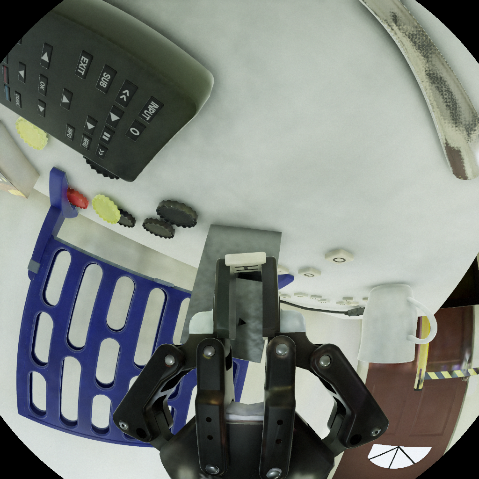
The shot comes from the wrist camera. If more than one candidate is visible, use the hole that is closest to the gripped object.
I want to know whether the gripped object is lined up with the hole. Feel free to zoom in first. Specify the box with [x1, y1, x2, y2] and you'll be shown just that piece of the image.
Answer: [210, 220, 310, 320]
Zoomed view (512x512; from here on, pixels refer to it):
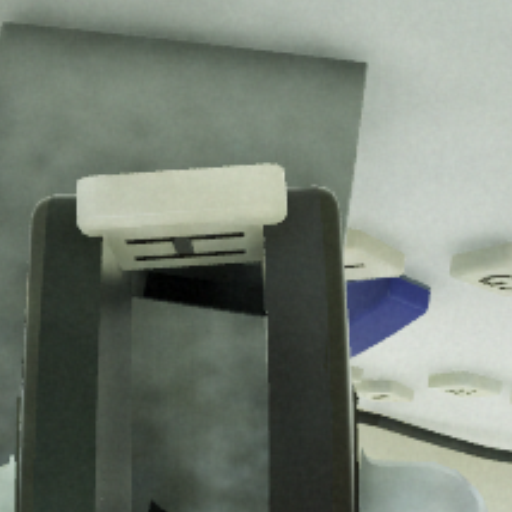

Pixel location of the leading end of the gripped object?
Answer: (192, 245)

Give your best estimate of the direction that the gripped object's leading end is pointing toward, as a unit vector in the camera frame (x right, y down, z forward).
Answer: [0.10, 0.37, 0.93]

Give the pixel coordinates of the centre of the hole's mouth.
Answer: (207, 282)

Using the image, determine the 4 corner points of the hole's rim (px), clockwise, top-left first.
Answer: (135, 248), (288, 270), (280, 317), (126, 293)

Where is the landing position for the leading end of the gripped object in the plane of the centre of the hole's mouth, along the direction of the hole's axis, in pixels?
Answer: (213, 304)

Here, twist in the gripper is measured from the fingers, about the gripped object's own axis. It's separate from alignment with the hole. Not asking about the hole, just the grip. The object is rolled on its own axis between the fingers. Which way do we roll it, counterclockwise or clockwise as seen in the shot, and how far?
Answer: Clockwise, 1.9°

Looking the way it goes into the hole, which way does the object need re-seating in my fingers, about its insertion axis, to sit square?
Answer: Clockwise

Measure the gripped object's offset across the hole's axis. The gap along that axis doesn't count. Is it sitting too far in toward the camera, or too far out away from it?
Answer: Too far in toward the camera

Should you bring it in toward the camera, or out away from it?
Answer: Out away from it

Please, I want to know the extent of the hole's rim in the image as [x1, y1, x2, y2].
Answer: [126, 248, 288, 317]

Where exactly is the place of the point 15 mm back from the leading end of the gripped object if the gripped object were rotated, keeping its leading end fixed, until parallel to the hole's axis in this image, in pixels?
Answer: (175, 199)

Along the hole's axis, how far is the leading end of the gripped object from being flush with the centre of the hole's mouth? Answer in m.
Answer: 0.0267 m

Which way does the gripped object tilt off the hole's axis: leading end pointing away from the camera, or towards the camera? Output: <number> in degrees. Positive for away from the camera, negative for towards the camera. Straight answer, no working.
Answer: 4.1

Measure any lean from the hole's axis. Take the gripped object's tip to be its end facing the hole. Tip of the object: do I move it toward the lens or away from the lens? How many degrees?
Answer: Toward the lens, 4.1°

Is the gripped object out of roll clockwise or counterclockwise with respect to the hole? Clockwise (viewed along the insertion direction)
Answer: counterclockwise

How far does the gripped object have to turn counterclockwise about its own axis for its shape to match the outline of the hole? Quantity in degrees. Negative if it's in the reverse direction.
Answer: -13.4

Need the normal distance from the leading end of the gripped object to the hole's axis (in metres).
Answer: 0.0032 m
